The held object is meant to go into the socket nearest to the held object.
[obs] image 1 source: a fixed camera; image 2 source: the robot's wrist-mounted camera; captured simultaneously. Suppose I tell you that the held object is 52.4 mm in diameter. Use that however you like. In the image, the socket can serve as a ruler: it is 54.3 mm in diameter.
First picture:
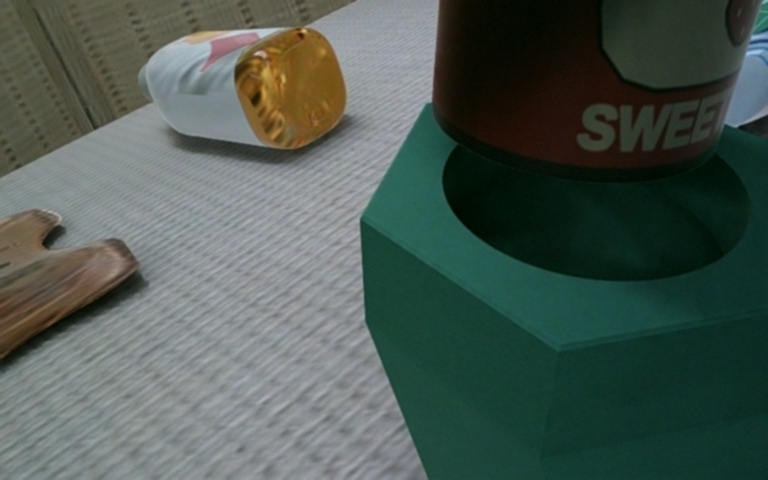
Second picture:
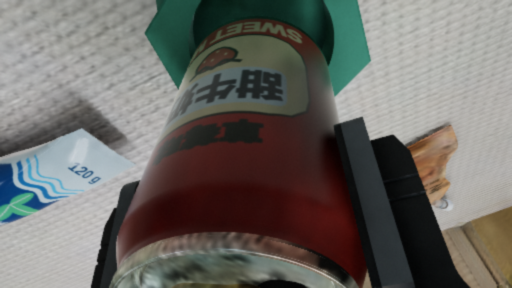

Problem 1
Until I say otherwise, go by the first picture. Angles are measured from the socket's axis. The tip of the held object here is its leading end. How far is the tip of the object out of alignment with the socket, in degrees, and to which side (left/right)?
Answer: 2 degrees, left
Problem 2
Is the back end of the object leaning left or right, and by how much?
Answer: Right, 2°
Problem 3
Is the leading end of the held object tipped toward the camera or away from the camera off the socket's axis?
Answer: Toward
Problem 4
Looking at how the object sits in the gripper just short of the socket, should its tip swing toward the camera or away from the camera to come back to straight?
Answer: Its tip should swing 6° away from the camera.
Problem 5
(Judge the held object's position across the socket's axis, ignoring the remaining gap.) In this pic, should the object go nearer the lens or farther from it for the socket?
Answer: Nearer
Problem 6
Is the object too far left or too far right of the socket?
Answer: left
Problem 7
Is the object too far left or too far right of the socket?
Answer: left
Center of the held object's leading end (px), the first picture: (569, 118)
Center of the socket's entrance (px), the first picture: (591, 182)
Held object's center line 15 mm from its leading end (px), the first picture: (584, 40)
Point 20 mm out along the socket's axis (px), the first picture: (609, 82)
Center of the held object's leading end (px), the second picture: (258, 84)
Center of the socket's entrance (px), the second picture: (261, 48)
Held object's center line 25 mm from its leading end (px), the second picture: (254, 123)
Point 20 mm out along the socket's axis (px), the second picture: (264, 70)
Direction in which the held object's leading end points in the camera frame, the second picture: [0.06, -0.64, 0.76]
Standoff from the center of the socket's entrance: 7.0 mm
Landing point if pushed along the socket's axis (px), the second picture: (258, 76)
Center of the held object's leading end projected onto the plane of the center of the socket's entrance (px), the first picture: (565, 150)
